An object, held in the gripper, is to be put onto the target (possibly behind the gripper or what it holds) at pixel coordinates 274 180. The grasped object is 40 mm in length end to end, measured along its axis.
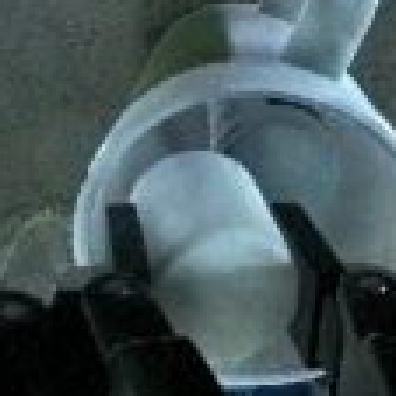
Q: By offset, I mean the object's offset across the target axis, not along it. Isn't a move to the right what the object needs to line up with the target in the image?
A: Yes

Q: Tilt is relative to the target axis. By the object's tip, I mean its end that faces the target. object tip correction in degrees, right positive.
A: 9.5

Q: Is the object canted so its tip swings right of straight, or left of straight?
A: Left
